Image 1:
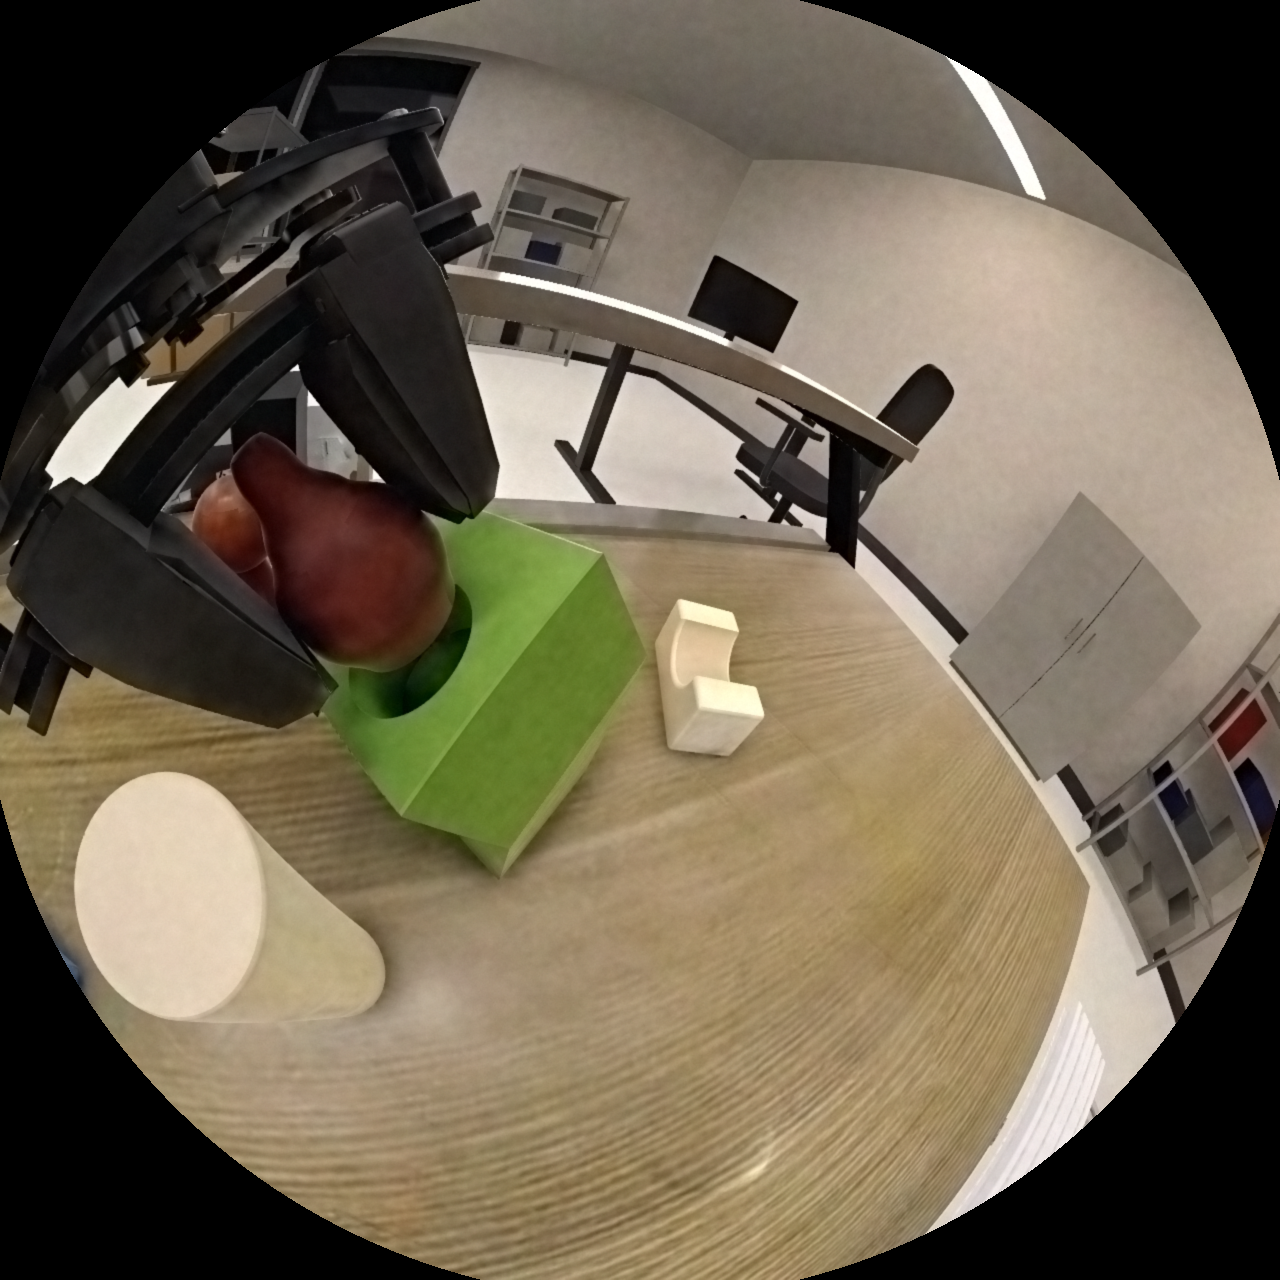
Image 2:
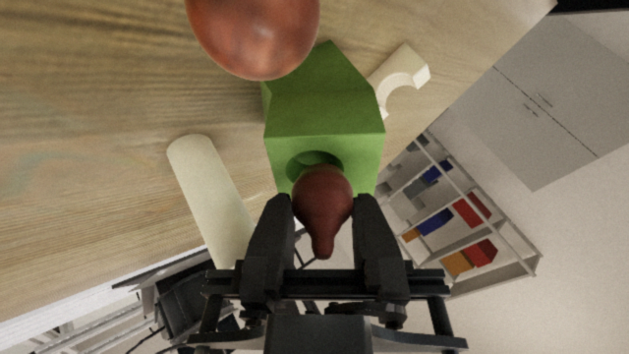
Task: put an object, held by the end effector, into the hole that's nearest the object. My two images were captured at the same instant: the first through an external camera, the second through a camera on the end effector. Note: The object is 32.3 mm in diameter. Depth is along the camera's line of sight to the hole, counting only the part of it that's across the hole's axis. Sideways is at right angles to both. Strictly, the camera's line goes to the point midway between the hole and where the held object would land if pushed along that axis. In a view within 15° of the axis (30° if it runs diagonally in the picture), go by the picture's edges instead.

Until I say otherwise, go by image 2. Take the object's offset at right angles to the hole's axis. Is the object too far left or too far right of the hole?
right
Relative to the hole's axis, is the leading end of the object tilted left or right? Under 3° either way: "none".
none
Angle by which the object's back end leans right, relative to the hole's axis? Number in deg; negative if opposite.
0
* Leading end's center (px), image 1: [403, 615]
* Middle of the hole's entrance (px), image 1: [405, 643]
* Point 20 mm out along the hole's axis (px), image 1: [342, 586]
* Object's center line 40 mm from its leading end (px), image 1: [263, 469]
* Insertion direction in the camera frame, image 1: [0.22, 0.51, 0.83]
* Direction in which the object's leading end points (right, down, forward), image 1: [0.24, 0.51, 0.83]
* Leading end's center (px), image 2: [321, 179]
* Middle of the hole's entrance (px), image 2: [314, 171]
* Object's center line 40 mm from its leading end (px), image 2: [322, 246]
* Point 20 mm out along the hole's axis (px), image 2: [314, 200]
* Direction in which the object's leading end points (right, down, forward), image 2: [0.01, -0.75, 0.66]
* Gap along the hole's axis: 0.54 cm
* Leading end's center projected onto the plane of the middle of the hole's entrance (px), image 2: [321, 172]
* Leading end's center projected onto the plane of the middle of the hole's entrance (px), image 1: [418, 629]
